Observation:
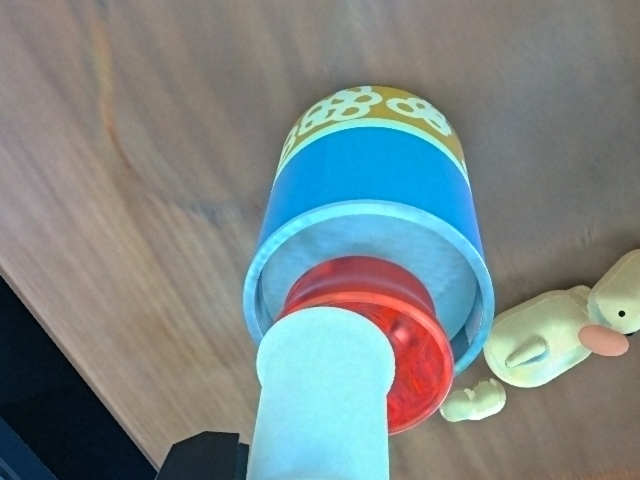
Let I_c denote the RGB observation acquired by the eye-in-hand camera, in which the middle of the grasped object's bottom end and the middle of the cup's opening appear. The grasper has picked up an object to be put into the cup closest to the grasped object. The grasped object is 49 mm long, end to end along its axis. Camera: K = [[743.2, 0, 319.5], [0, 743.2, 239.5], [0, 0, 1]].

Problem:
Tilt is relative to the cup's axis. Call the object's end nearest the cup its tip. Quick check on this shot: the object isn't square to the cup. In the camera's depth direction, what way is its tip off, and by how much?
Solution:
Away from the camera, 4.3°

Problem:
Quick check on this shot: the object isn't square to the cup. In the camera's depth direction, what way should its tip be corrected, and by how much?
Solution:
Toward the camera, 4.3°

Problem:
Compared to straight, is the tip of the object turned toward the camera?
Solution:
No

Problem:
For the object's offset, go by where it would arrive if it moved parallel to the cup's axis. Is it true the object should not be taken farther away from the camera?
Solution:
No

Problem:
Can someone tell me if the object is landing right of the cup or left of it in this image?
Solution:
It's landing left of it.
